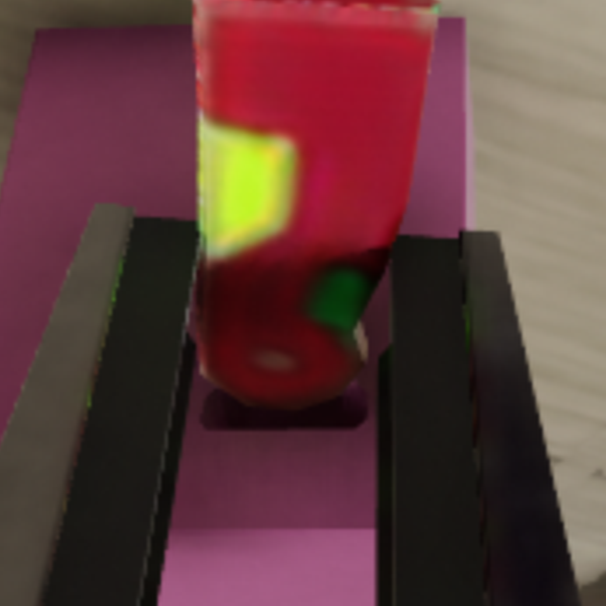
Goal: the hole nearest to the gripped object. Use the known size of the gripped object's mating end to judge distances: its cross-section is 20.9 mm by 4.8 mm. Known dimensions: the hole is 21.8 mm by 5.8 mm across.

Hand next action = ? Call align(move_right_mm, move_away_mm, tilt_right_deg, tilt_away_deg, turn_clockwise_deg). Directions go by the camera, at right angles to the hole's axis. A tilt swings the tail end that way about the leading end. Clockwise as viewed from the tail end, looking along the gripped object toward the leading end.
align(0.5, 1.6, -11, -2, 2)
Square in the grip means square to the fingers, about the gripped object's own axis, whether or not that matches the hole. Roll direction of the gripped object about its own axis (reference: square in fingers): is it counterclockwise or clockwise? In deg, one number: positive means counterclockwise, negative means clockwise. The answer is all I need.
2
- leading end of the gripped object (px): (277, 397)
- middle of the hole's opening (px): (284, 408)
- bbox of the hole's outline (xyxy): [199, 386, 369, 430]
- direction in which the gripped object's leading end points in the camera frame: [-0.09, 0.74, 0.67]
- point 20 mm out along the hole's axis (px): (263, 332)
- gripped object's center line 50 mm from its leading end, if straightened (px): (212, 173)
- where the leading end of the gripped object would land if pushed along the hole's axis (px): (284, 420)
